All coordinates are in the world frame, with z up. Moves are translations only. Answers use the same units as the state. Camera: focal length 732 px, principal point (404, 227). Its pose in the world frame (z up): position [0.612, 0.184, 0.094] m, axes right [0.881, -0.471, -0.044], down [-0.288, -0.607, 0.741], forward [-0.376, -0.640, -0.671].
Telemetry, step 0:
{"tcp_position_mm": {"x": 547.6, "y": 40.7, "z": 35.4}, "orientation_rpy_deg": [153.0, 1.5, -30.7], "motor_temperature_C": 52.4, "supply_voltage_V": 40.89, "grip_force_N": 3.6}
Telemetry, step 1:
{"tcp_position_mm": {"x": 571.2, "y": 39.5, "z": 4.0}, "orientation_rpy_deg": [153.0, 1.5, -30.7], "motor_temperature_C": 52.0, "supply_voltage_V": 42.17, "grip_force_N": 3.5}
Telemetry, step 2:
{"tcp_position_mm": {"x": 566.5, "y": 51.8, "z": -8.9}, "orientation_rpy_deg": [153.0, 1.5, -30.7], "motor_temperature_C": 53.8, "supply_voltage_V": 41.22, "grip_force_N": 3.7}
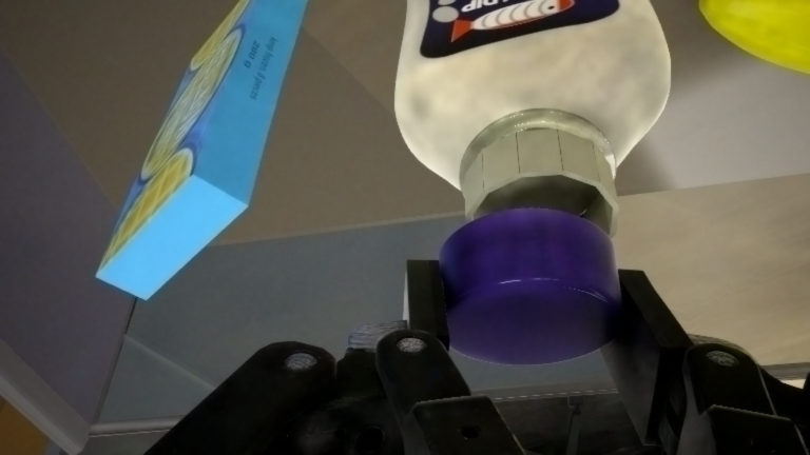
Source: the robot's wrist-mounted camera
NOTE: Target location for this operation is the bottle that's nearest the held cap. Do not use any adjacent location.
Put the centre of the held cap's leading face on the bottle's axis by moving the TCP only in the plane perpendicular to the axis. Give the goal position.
{"x": 571.1, "y": 49.9, "z": -8.9}

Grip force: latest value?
3.7 N

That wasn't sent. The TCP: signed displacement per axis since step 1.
{"x": -4.7, "y": 12.3, "z": -12.9}
